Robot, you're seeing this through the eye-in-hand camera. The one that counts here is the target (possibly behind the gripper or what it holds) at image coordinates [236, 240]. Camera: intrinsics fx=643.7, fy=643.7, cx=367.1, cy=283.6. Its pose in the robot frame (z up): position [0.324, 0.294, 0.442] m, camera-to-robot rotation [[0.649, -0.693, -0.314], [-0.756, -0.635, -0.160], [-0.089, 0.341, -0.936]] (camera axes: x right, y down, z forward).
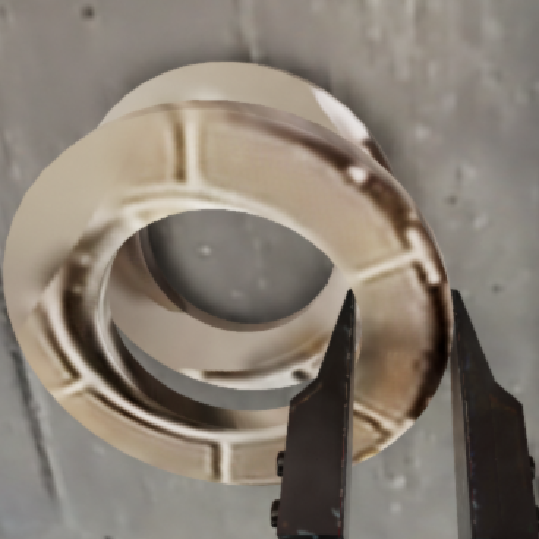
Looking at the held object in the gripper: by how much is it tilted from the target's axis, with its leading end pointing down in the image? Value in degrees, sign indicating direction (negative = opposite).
-11

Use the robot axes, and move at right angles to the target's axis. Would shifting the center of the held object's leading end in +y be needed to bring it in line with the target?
yes

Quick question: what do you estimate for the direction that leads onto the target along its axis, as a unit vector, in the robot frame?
[0.00, 0.00, -1.00]

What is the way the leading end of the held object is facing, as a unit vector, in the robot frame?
[0.10, 0.16, -0.98]

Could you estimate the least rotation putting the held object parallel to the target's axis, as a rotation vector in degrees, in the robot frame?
[-9, 6, 0]

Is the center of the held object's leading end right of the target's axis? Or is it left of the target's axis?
right

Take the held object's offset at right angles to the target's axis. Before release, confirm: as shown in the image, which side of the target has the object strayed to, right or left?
Right

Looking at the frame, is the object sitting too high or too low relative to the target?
Too low
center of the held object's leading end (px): (236,314)
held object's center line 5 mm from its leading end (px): (232,326)
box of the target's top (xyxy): [73, 61, 405, 388]
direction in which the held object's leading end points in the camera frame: [0.03, -0.51, 0.86]
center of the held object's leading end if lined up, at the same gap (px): (184,292)
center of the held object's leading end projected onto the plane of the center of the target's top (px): (276,258)
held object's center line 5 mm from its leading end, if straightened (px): (230,322)
